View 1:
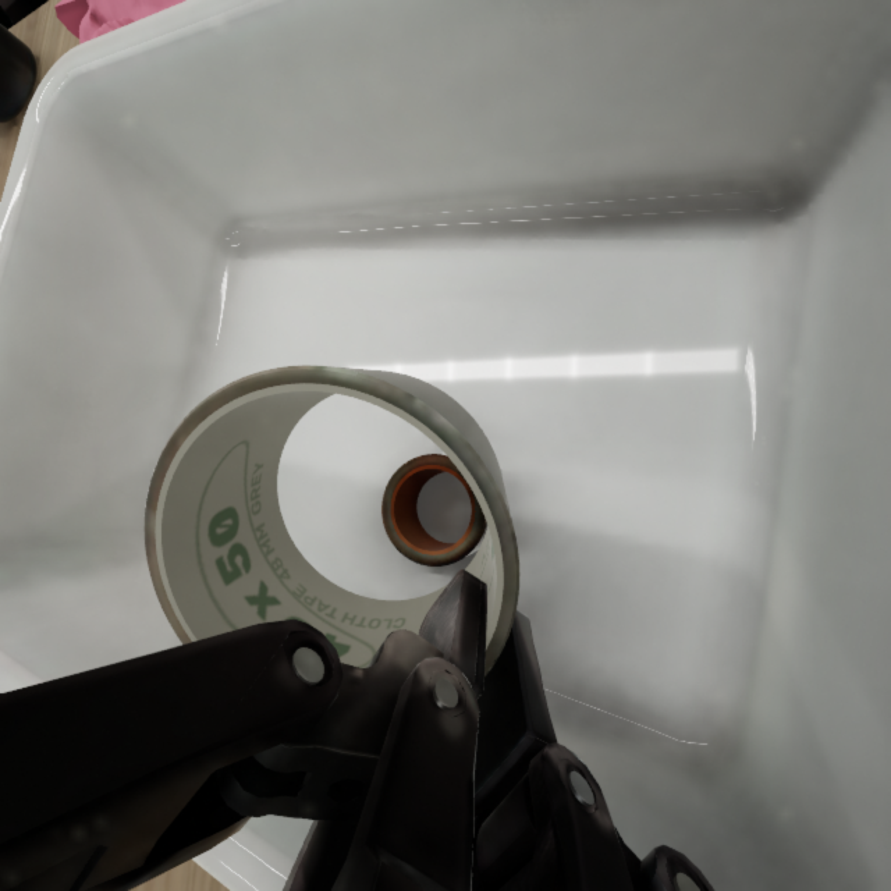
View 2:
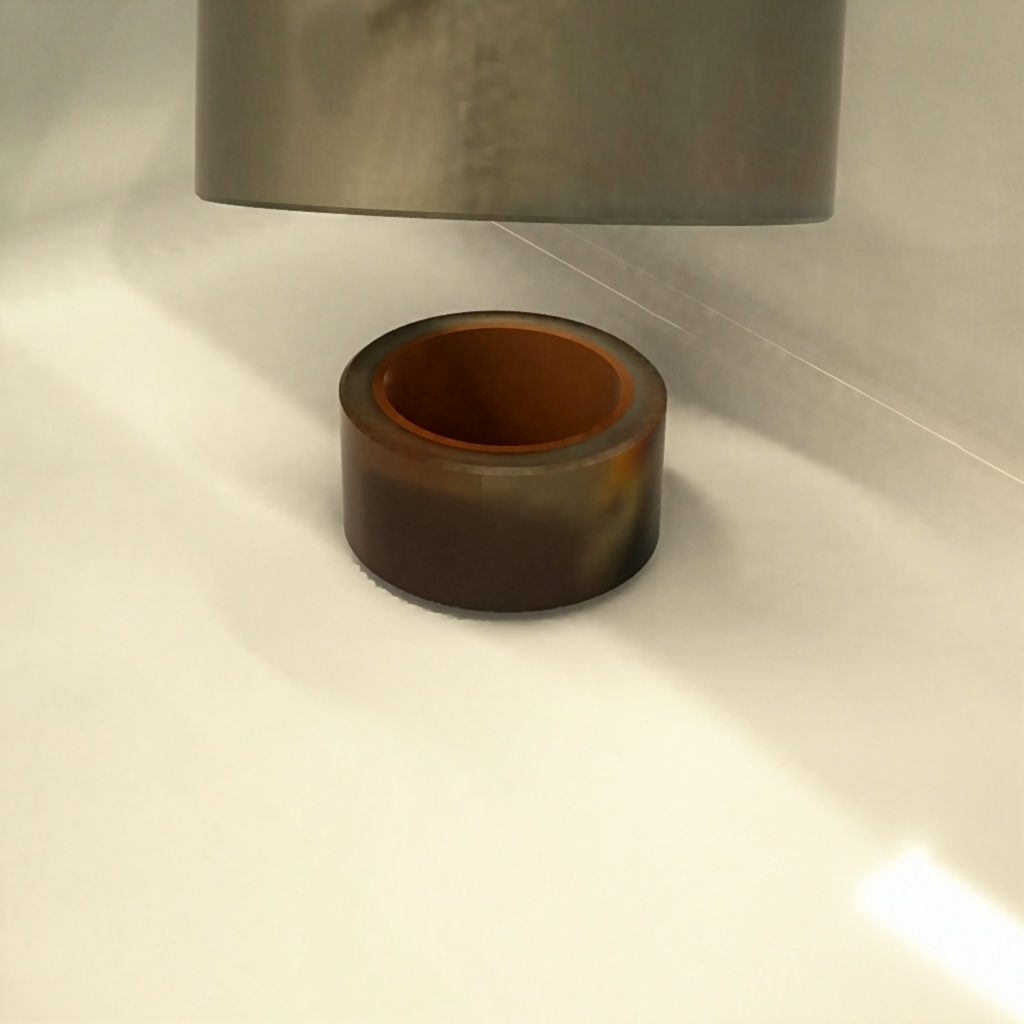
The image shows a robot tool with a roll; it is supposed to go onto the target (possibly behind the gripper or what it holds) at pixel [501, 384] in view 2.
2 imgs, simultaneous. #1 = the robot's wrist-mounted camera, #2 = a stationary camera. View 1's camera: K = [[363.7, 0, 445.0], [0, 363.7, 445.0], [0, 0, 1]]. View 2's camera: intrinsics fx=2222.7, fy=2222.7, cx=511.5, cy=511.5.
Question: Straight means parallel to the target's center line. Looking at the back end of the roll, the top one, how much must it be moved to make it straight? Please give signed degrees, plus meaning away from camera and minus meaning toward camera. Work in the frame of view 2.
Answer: -23°

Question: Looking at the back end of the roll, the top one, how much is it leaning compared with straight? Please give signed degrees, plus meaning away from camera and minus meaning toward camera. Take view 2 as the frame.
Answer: +23°

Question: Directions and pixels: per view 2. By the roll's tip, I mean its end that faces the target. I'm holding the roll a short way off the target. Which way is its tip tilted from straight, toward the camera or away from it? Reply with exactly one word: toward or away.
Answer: toward

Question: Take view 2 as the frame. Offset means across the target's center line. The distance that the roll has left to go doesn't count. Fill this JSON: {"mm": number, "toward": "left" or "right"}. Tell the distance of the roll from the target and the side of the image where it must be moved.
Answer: {"mm": 2, "toward": "left"}

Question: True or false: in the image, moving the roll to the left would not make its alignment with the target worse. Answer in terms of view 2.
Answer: True

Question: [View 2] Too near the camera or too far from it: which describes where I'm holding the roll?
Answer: Too near the camera.

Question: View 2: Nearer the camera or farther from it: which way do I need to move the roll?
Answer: Farther from it.
